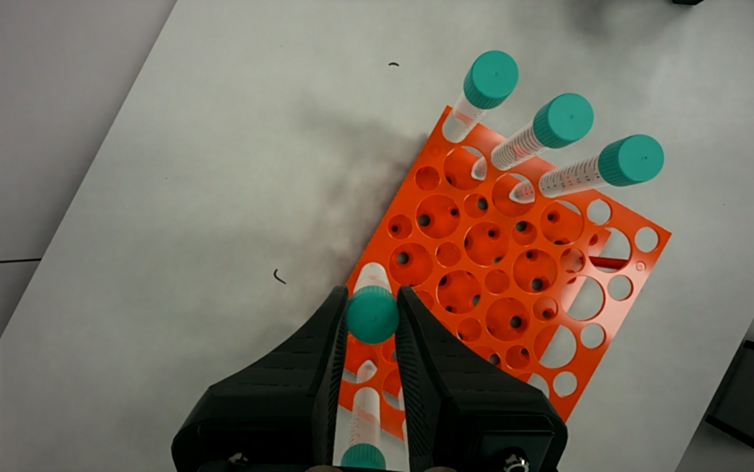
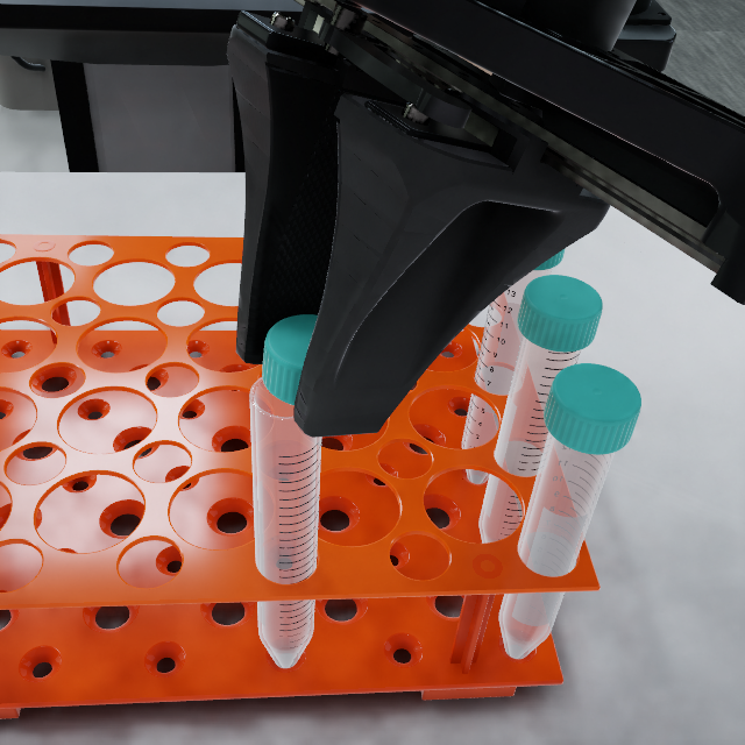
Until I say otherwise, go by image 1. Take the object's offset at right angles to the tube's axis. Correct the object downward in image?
No
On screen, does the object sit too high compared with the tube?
No
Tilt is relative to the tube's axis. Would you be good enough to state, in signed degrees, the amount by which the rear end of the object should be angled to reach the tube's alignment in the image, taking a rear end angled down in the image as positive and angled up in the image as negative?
-4°
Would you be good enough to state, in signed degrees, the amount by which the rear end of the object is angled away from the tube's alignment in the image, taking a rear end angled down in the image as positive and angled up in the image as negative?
+4°
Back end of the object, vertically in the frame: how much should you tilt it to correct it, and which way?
4°, up
